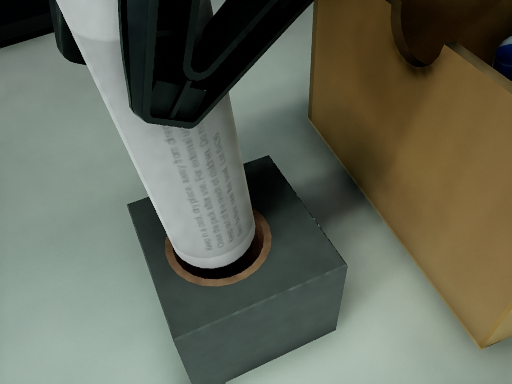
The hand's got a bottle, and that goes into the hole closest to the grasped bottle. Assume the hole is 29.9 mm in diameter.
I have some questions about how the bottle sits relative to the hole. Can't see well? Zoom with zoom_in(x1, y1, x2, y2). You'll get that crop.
zoom_in(120, 70, 360, 310)
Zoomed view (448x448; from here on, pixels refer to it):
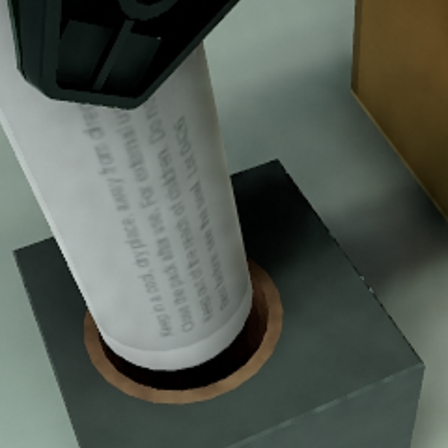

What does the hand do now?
Swing the bottle's top 4 degrees to the right and 2 degrees away from the viewer, pivoting on its leading end. Move the bottle 1.4 mm toward the viewer. Then slide it straight in.

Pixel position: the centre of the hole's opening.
(183, 316)

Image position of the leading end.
(176, 307)

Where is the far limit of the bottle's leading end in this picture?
(165, 249)

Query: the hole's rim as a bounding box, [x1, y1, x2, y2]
[97, 251, 269, 390]

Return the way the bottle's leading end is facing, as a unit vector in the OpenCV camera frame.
[0.11, 0.63, 0.77]

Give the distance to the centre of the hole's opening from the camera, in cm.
14.8 cm

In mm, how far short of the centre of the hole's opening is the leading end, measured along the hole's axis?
1.2 mm

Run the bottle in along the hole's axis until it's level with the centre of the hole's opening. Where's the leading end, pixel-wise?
(177, 311)
